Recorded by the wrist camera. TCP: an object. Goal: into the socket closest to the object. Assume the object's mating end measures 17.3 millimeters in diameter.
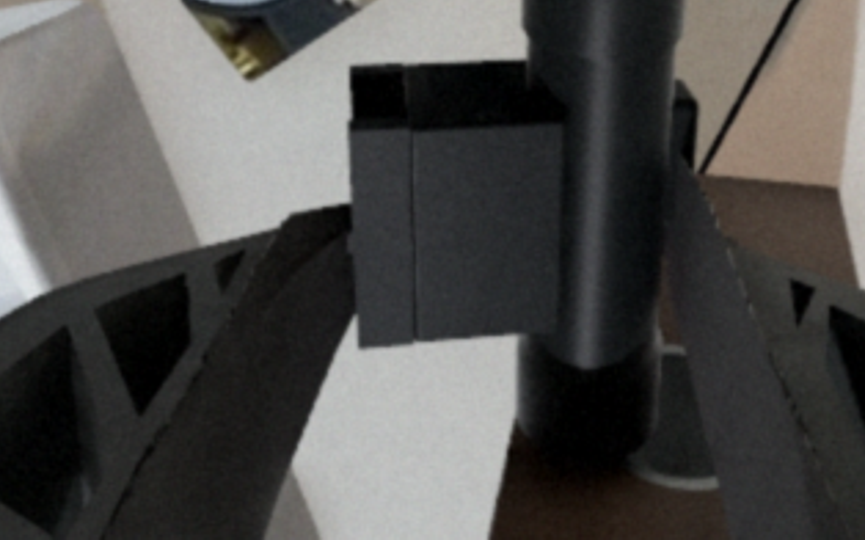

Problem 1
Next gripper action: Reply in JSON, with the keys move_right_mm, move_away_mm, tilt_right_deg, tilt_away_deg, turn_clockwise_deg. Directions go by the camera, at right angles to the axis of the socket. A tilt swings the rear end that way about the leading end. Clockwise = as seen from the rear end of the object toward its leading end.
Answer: {"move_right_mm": 11.5, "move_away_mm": 4.2, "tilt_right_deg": 0, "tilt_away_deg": -2, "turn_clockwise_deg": 0}
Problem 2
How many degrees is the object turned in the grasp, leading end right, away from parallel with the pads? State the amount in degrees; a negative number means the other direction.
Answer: 1
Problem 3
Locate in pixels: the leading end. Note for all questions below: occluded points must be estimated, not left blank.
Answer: x=585, y=416
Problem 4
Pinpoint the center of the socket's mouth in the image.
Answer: x=679, y=411
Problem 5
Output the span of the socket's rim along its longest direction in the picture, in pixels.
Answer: 173 px
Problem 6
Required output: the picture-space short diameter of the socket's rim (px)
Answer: 122 px
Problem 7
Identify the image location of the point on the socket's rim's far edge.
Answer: x=680, y=353
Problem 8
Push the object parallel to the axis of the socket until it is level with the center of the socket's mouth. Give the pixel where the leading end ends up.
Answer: x=585, y=424
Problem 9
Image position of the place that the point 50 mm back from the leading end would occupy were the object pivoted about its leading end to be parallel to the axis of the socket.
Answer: x=604, y=48
